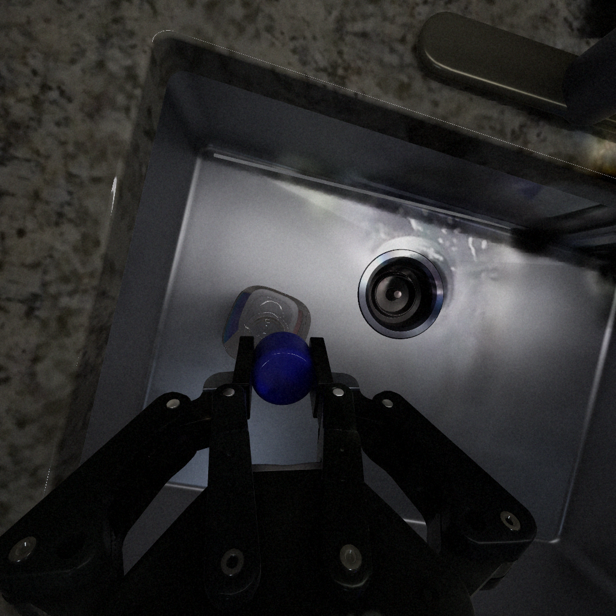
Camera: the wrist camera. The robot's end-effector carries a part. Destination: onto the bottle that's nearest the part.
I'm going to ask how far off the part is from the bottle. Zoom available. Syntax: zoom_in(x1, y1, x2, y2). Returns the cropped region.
zoom_in(220, 290, 340, 410)
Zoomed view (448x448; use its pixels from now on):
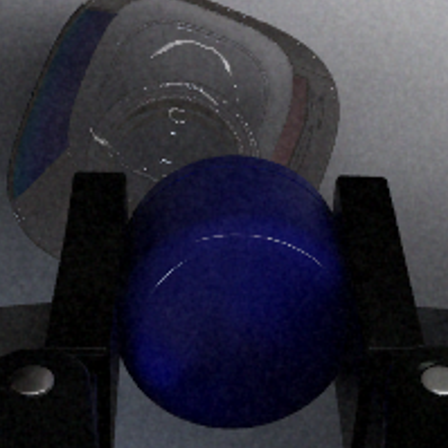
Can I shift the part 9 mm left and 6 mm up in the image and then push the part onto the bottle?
Not yet. Swing the part's tail end 15° up in the image, pivoting on its leading end. Then make that move, and push it straight on.
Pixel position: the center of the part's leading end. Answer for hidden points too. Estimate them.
(232, 255)
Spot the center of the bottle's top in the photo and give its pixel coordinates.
(171, 181)
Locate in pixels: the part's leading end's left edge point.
(121, 257)
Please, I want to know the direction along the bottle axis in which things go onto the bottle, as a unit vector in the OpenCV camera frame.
[-0.12, -0.04, 0.99]
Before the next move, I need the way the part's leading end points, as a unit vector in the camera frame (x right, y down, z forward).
[-0.11, -0.30, 0.95]
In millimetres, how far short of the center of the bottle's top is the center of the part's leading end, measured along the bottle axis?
Unclear from nearly end-on: roughly 26 to 46 mm. A look from the side would help.
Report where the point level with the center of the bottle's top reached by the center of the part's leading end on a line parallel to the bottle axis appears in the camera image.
(226, 218)
